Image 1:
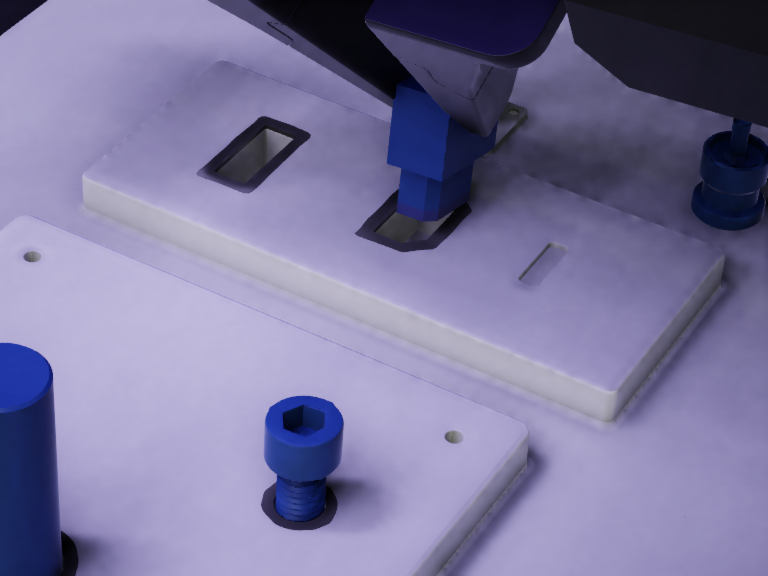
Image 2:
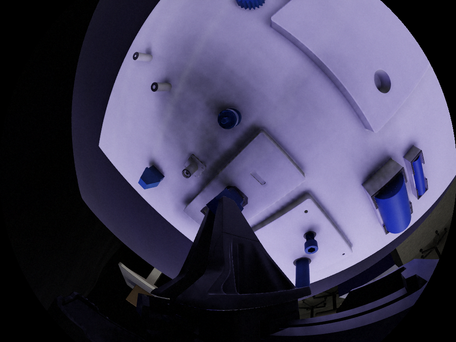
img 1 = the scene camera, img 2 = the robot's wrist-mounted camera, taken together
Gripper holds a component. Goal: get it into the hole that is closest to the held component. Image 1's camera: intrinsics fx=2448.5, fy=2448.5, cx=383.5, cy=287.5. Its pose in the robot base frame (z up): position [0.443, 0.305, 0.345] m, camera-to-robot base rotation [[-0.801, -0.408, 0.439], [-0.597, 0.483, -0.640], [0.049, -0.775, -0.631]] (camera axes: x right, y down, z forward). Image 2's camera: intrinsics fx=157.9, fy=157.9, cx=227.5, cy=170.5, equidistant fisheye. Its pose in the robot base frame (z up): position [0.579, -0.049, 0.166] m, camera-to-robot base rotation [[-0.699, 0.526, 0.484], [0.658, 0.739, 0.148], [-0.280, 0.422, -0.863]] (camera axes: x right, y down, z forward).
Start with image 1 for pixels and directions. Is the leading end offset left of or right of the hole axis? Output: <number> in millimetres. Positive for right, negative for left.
3.0
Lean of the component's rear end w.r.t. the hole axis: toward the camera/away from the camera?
away
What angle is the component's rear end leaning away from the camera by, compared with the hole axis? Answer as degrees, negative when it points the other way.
12
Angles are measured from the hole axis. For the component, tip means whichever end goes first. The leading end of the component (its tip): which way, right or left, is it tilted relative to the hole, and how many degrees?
Left, 2°
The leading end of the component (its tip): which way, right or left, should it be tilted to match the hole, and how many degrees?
Right, 2°
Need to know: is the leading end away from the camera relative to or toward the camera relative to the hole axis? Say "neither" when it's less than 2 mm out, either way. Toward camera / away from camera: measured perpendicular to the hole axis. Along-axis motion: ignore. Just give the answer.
neither
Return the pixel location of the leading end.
(435, 204)
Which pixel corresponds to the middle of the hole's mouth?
(418, 215)
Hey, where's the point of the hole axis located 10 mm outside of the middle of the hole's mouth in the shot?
(421, 173)
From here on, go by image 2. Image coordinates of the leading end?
(235, 196)
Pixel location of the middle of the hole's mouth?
(235, 196)
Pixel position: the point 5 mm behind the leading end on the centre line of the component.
(233, 198)
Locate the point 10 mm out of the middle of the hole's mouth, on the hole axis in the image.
(232, 203)
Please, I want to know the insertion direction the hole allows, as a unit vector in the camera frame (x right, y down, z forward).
[0.28, -0.42, 0.86]
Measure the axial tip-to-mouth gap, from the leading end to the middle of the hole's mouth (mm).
2.9 mm
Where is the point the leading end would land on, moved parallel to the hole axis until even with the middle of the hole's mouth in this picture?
(236, 194)
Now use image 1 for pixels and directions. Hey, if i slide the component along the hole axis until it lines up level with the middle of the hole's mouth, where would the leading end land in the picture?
(434, 216)
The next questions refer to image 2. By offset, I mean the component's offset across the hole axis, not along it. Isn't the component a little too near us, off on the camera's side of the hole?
Yes
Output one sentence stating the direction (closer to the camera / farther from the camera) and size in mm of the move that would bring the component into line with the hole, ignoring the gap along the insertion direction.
Move it 3.0 mm farther from the camera.
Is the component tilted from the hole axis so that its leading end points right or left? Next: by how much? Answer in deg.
right, 12°
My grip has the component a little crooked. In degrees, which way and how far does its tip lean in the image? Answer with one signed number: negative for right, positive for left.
-12°
